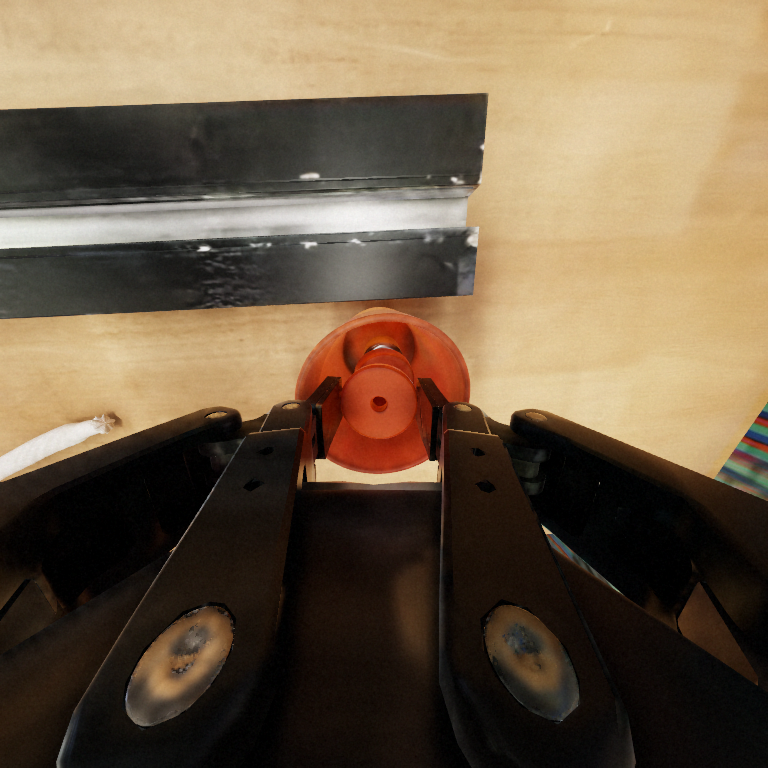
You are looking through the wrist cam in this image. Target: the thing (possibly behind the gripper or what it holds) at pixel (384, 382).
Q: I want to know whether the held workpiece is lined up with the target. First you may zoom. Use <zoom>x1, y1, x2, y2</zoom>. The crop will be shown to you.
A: <zoom>310, 300, 460, 450</zoom>
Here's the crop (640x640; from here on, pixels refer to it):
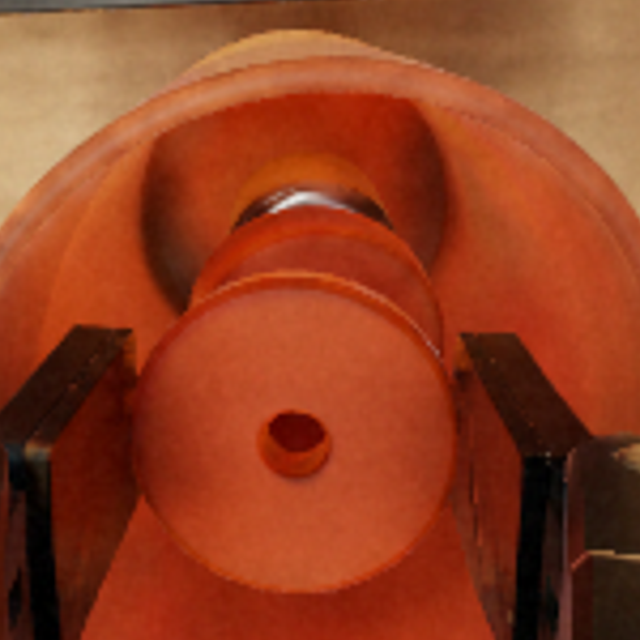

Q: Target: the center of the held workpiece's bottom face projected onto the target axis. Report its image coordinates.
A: (330, 436)

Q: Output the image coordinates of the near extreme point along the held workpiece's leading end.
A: (282, 267)

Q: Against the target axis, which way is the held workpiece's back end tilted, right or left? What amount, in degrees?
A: Left, 2.1 deg

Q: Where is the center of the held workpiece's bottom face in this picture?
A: (298, 421)

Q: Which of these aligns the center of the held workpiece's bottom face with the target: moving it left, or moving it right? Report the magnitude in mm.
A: Right, 3.6 mm

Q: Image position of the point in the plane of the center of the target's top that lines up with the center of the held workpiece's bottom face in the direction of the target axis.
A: (292, 338)

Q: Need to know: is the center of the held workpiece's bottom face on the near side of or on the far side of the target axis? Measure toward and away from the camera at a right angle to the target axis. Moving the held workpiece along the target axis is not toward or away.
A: Near side

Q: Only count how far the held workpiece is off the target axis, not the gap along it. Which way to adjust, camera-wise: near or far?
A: Far.

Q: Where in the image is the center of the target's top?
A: (318, 350)

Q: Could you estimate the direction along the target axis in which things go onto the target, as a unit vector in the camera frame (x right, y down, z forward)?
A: [-0.05, -0.39, 0.92]

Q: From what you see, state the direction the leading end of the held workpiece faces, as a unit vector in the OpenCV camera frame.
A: [0.00, -0.28, 0.96]

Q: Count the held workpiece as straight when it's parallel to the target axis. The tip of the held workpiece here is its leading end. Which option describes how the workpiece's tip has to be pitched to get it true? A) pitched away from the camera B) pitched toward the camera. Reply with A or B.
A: B

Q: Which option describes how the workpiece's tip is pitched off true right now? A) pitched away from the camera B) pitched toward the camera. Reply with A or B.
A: A
